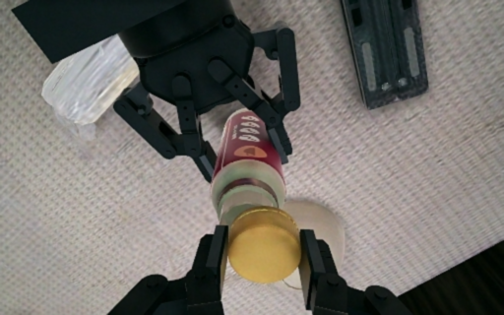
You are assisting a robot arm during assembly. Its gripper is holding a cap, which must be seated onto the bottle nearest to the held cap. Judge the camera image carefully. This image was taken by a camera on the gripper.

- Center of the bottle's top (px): (247, 226)
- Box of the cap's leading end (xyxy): [229, 205, 299, 262]
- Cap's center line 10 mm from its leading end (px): (264, 246)
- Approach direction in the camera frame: [0.00, -0.42, 0.91]
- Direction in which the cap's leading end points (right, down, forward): [0.03, -0.42, 0.91]
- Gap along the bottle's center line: 8.5 mm
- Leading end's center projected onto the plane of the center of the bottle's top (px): (263, 226)
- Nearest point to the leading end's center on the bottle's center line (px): (247, 235)
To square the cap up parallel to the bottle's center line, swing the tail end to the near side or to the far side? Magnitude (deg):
0°
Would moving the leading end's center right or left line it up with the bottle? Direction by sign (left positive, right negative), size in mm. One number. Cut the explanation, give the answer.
9.7
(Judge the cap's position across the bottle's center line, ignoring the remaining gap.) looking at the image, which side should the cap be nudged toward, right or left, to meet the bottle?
left
